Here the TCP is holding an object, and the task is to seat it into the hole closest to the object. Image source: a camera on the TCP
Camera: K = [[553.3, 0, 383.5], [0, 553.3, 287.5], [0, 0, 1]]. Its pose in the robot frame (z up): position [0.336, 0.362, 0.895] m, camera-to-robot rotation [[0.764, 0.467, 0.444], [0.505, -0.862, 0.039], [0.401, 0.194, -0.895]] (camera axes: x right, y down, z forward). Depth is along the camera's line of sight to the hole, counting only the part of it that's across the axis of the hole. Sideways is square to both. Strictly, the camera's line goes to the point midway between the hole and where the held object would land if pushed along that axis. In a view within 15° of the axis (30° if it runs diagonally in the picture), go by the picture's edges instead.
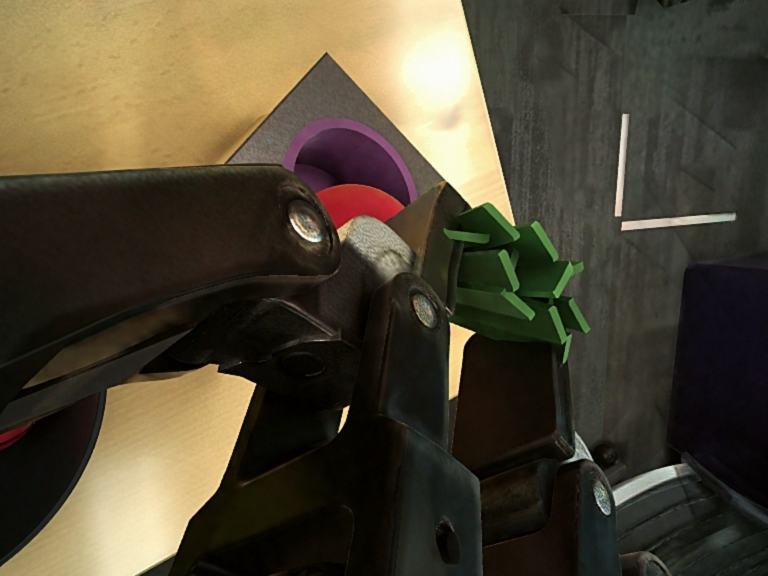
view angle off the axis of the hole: 40°
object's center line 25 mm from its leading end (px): [398, 272]
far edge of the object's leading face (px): [421, 236]
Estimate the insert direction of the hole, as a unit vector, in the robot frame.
[0.00, -0.44, -0.90]
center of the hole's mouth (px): [356, 193]
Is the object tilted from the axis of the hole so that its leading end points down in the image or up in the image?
up
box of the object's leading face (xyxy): [271, 185, 427, 356]
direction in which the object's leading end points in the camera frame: [-0.47, -0.04, 0.88]
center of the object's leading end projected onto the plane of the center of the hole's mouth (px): [310, 289]
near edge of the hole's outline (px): [304, 218]
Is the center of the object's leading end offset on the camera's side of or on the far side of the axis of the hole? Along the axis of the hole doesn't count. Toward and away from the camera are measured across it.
camera's side
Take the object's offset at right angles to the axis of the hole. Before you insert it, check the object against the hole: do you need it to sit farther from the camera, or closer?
Farther
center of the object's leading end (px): [354, 271]
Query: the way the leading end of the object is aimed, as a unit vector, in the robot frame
[0.01, -0.17, -0.99]
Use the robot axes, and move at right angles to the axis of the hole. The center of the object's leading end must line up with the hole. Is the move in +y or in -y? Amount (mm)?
37.4 mm +y
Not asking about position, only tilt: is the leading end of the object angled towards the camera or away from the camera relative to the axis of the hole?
away
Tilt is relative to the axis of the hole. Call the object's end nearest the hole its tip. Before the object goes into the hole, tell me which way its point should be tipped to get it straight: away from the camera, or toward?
Toward
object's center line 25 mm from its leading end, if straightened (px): [409, 248]
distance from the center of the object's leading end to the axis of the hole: 41.8 mm
